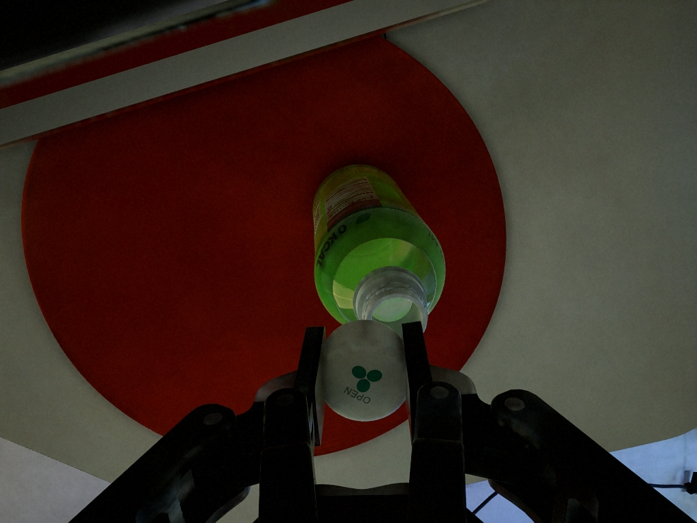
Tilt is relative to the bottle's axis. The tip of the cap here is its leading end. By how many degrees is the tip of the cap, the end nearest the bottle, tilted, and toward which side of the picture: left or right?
5° to the right

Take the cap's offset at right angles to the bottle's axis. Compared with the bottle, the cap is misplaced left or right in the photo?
Left

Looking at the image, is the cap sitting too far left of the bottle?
Yes
